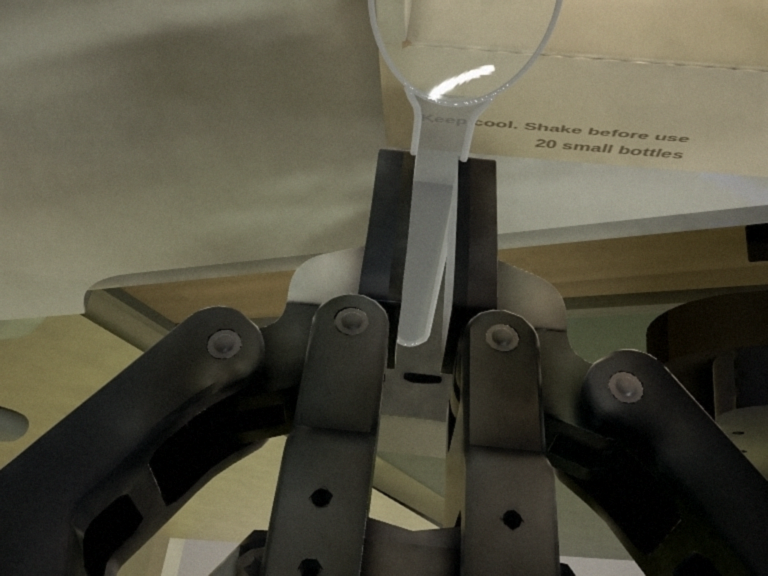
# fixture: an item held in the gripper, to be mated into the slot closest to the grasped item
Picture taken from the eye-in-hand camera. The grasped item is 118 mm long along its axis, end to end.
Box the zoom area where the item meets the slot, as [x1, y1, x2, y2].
[340, 260, 530, 450]
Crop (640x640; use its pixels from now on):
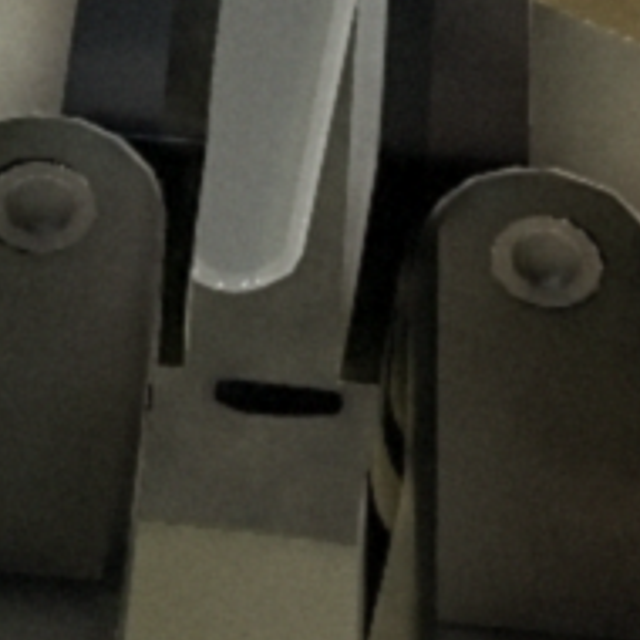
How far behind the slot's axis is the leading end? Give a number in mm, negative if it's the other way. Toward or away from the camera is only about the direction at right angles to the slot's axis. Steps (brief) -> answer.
Leading end at [226, 282], slot at [277, 400]
Gap along the axis ≈ 31.6 mm
Pushed straight in, it lands at [204, 414]
Its miss has a component of 29.6 px toward the viewer
Scale that way ≈ 10.88 px/mm
Offset = 29.6 / 10.88 = 2.7 mm
Answer: -2.7
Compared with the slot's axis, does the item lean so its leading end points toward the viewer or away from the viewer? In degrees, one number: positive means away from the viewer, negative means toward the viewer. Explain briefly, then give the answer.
Leading end at [226, 282]
30 mm back along its center line: [267, 44]
If it were straight, that would be at [254, 117]
The difference has a component of 78.4 px away from the viewer
At about 13.48 px/mm, that's 78.4 / 13.48 = 5.8 mm
Its back end leans asin(5.8 / 30) = 11° that way, so its leading end points toward the viewer
Answer: -11
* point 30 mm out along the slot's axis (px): [308, 274]
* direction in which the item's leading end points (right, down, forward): [-0.07, 0.59, 0.80]
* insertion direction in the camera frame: [-0.04, 0.43, 0.90]
